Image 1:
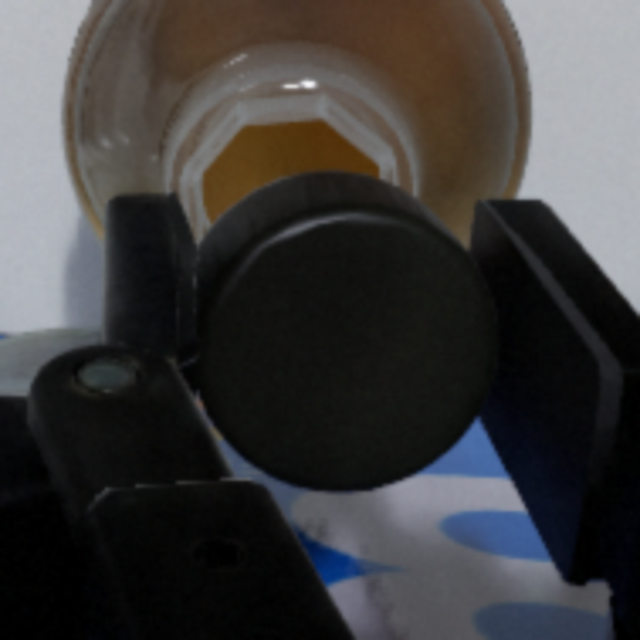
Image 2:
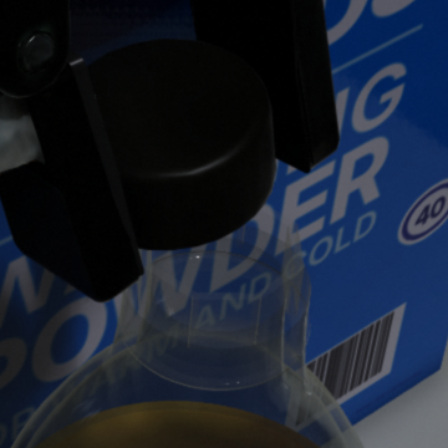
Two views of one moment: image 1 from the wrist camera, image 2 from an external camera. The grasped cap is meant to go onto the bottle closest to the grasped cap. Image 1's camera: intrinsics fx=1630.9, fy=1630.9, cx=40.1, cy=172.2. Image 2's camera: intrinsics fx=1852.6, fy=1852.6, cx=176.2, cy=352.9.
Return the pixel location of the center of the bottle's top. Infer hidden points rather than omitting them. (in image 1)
(291, 216)
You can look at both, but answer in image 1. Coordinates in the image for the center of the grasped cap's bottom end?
(323, 312)
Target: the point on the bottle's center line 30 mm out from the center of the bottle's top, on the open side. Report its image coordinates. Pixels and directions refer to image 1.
(288, 284)
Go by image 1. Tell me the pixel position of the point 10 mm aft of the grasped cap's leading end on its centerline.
(342, 343)
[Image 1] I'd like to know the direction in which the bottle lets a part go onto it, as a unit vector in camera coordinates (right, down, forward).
[0.16, -0.18, 0.97]
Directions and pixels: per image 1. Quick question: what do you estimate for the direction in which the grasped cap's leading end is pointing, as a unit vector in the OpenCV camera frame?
[-0.01, -0.21, 0.98]
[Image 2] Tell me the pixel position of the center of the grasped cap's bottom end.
(169, 174)
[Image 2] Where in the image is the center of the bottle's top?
(220, 244)
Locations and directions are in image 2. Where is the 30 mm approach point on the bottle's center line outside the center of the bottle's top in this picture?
(241, 72)
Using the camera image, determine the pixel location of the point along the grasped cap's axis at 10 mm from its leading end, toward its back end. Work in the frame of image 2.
(163, 121)
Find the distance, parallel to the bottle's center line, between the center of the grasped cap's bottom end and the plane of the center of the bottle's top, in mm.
9.3 mm
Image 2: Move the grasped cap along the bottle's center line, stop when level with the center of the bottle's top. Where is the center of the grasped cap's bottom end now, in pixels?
(164, 224)
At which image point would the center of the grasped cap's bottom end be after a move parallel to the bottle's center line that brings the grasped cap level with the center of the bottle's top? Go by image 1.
(322, 290)
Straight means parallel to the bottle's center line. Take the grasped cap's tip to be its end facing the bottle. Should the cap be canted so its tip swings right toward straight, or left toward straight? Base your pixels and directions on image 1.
Right
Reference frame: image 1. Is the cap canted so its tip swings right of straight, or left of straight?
Left
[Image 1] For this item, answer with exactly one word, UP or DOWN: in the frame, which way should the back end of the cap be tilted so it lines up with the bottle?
UP
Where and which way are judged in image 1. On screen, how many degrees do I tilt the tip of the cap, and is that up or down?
2°, down
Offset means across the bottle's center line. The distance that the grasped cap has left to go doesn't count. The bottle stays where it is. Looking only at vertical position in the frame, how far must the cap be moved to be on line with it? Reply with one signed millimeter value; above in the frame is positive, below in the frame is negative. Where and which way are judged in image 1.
+8.0 mm
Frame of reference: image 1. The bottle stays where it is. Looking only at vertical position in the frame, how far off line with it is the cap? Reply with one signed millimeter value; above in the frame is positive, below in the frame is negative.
-8.0 mm
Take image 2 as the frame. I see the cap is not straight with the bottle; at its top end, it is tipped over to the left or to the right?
It is tipped to the left.
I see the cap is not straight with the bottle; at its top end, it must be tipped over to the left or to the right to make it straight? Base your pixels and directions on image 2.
It must be tipped to the right.
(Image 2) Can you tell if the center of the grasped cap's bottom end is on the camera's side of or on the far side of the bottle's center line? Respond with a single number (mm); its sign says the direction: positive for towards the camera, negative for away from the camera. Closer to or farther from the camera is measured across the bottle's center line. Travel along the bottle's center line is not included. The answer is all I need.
-3.0
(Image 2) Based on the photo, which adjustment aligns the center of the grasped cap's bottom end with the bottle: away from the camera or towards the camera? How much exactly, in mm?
3.0 mm towards
